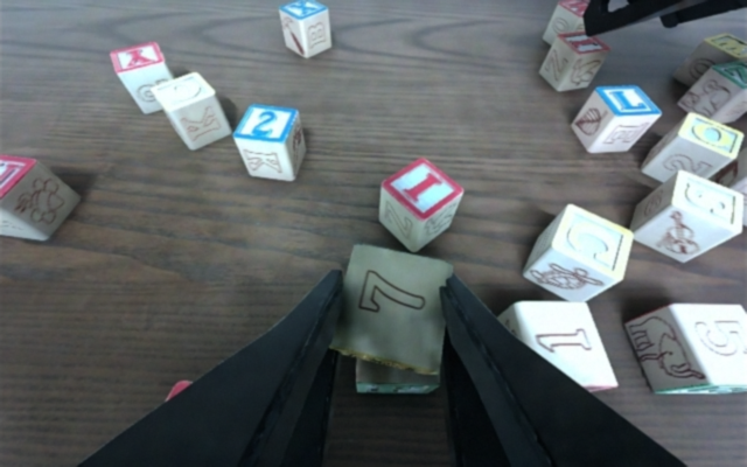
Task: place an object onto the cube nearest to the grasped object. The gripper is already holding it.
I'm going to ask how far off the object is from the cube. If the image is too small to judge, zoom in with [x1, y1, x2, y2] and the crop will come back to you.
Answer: [290, 230, 500, 440]
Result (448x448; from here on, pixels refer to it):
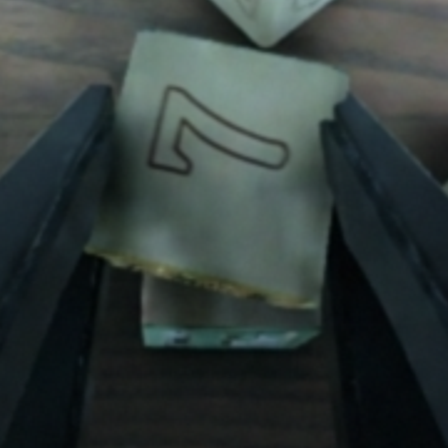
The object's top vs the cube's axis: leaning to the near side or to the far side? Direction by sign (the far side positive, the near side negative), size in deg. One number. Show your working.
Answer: If it were straight, the object would be seen about 18° from end-on
It's seen about 9° from end-on
Its top leans 18 - 9 = 9° to the near side, so its bottom points to the far side
Answer: -9
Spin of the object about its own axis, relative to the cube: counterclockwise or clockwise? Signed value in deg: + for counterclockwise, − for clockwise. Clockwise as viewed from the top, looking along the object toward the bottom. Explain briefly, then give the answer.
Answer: Across its bottom, its midline runs from (129, 171) to (299, 211)
Matched to the cube, that would run from (126, 190) to (300, 191)
So it's rolled about 12° clockwise
Answer: -12
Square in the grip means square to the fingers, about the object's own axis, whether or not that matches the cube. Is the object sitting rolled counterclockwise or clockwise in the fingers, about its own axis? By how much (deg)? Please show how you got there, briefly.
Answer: Across its bottom, its midline runs from (129, 171) to (299, 211)
Square in the fingers, that would run from (126, 188) to (300, 194)
So it's rolled about 11° clockwise
Answer: 11 deg clockwise
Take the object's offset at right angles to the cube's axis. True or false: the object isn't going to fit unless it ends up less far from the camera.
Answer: True
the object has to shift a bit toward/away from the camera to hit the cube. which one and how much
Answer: toward, 4.4 mm
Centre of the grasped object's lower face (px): (213, 191)
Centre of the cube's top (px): (231, 232)
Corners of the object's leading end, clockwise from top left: (150, 89), (312, 124), (285, 307), (105, 263)
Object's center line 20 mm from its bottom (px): (218, 168)
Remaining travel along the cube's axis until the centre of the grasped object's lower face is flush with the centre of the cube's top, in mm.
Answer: Unclear when looking along the axis: about 1 to 13 mm. A side view would help.
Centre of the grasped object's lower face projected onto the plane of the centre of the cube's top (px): (211, 198)
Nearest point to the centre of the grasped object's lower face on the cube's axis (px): (234, 225)
